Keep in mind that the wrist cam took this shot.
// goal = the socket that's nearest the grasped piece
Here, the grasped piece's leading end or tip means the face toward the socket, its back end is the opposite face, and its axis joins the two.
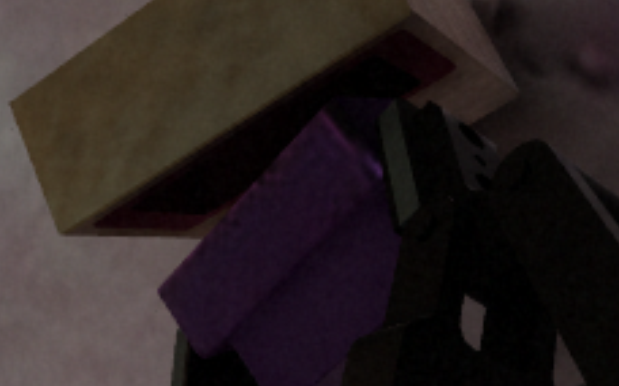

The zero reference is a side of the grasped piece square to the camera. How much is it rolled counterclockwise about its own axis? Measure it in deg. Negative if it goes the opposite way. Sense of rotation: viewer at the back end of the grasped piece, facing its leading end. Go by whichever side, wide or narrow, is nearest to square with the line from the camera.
30
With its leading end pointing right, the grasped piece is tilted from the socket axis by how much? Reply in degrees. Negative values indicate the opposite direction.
-11
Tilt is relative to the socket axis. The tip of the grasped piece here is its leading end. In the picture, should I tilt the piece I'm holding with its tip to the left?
No
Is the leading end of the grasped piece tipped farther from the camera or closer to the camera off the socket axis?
Farther
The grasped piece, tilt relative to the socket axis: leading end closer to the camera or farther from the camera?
Farther
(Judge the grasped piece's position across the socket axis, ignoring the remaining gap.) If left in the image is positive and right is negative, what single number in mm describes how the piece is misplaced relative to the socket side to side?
+4.6 mm
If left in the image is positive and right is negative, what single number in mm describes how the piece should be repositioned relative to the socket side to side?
-4.6 mm
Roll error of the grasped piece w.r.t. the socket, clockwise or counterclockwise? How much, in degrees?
11 degrees counterclockwise
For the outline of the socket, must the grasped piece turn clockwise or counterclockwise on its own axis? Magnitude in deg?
11 degrees clockwise
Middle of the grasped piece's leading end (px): x=280, y=196
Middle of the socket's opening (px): x=279, y=144
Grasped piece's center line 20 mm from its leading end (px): x=332, y=267
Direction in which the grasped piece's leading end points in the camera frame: [-0.57, -0.75, 0.34]
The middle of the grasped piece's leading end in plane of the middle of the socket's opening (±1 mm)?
No
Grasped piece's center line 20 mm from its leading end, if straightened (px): x=317, y=278
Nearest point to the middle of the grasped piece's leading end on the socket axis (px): x=298, y=186
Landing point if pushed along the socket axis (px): x=260, y=154
